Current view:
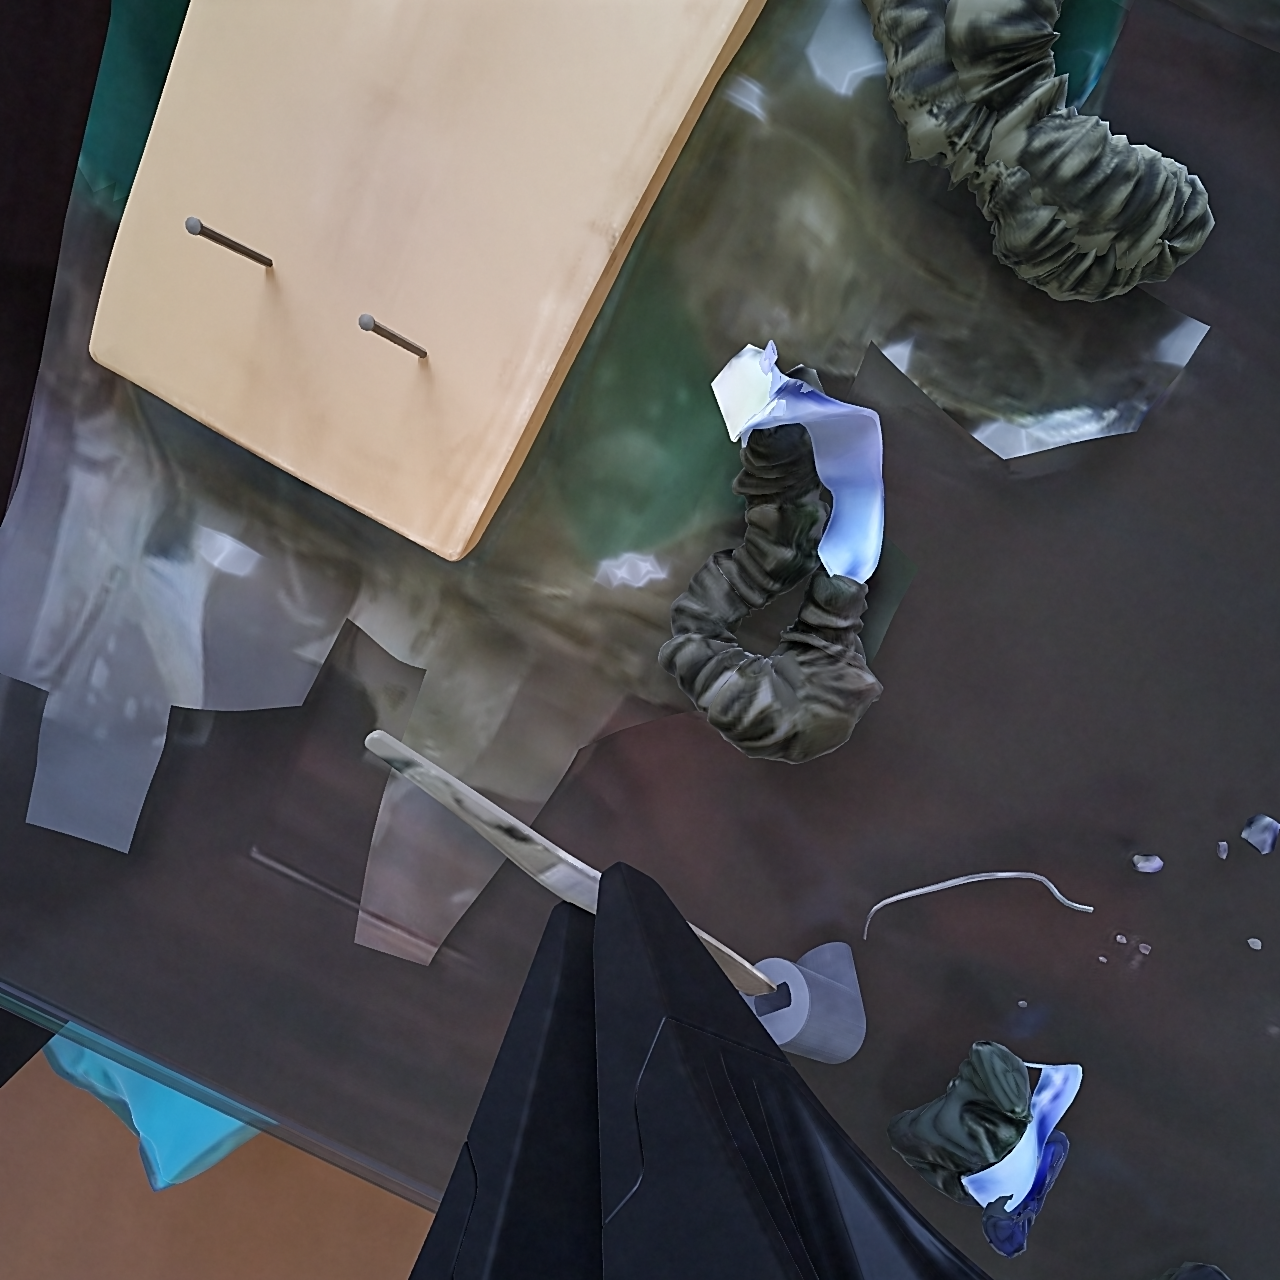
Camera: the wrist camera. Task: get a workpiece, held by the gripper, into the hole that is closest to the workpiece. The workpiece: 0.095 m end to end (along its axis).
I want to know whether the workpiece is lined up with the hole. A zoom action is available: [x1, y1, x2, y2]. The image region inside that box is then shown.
[670, 910, 850, 1090]
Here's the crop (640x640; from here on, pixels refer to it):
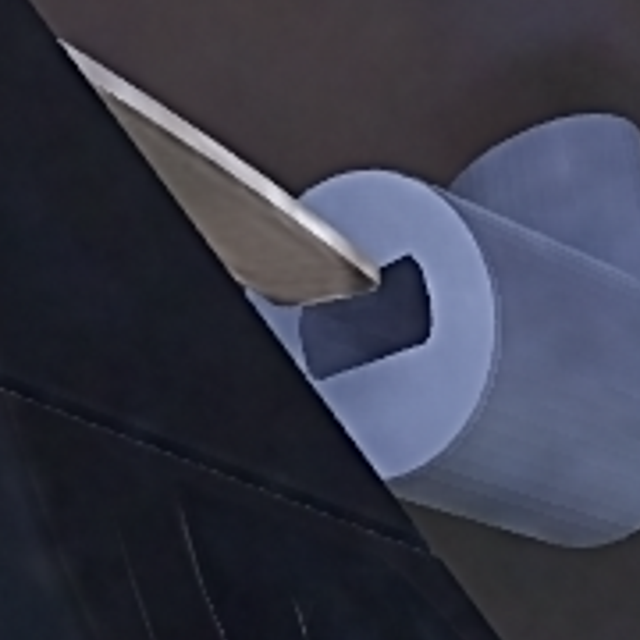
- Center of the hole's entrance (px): [365, 321]
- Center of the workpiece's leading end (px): [344, 291]
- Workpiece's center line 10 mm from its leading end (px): [241, 226]
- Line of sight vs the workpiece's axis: 37°
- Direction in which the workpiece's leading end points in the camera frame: [0.62, 0.58, 0.53]
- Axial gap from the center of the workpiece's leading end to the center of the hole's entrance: 12.5 mm
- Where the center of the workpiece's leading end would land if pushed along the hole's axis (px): [455, 334]
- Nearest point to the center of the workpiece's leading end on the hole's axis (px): [252, 279]

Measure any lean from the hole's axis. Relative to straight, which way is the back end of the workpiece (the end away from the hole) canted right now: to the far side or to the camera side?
Far side

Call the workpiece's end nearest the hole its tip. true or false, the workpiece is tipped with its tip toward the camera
true

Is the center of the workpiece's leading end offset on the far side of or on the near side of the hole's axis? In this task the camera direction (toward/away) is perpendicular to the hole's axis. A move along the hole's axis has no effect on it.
Near side

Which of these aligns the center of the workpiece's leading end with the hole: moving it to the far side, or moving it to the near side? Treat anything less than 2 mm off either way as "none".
Far side

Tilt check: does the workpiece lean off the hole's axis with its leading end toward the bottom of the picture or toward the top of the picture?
Down
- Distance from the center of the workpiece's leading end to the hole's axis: 5.9 mm
